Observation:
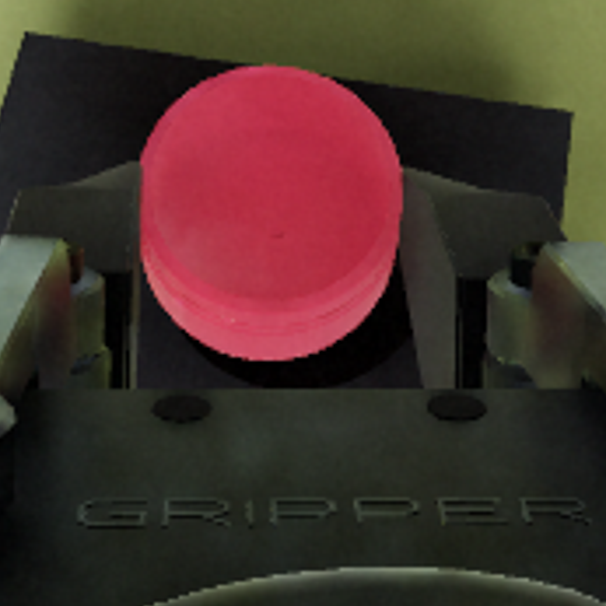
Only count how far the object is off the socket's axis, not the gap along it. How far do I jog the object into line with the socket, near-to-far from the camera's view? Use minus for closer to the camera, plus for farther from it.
-0.9 mm

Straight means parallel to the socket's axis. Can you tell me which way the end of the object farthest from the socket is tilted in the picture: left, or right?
Right

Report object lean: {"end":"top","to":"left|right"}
{"end":"top","to":"right"}

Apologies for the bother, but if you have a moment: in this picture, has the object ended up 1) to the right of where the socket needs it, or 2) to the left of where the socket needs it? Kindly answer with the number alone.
2

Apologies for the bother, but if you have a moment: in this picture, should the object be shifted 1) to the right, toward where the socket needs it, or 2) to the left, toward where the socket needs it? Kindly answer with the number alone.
1
